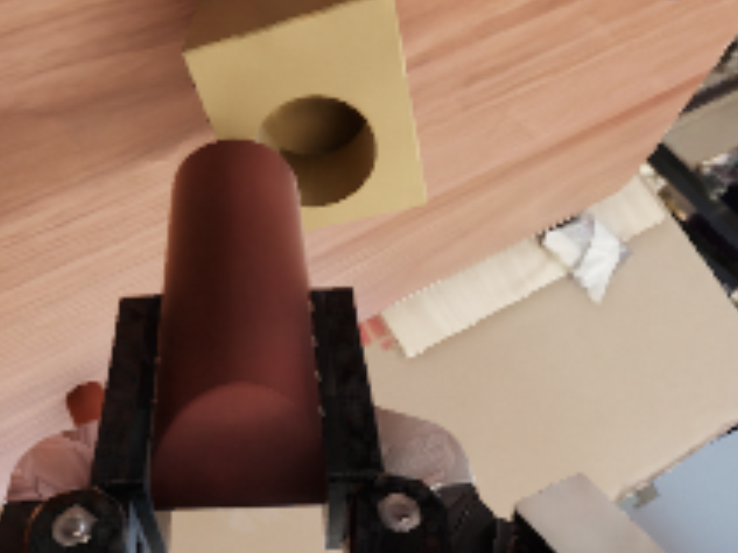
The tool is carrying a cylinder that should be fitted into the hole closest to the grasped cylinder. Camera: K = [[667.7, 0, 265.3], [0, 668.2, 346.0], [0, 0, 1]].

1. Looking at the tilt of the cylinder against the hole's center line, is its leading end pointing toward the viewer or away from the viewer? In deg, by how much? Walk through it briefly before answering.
If it were straight, the cylinder would be seen about 34° from end-on
It's seen about 34° from end-on
Its rear end leans 34 - 34 = 0°
Answer: 0 degrees

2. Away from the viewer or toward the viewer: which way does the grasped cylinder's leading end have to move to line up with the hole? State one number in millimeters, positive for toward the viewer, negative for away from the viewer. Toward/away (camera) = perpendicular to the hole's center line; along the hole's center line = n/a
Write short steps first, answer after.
Leading end at (235, 194), hole at (314, 155)
Gap along the axis ≈ 13.1 mm
Pushed straight in, it lands at (239, 162)
Its miss has a component of 11.6 px away from the viewer
Scale that way ≈ 3.95 px/mm
Offset = 11.6 / 3.95 = 2.9 mm
Answer: 2.9

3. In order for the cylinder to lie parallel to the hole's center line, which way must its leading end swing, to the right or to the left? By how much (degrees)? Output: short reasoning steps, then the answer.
Leading end at (235, 194)
50 mm back along its center line: (238, 371)
If it were straight, that would be at (212, 369)
The difference has a component of 26.1 px to the right
At about 6.13 px/mm, that's 26.1 / 6.13 = 4.3 mm
Its rear end leans asin(4.3 / 50) = 5° that way, so its leading end points to the left
Answer: right, 5 degrees
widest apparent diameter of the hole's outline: 124 px
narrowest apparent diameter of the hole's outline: 111 px
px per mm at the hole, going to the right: 4.5
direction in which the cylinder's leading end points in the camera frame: [-0.04, -0.73, 0.68]
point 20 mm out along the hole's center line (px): (315, 206)
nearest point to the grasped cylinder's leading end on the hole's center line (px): (314, 187)
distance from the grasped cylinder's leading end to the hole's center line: 17.1 mm
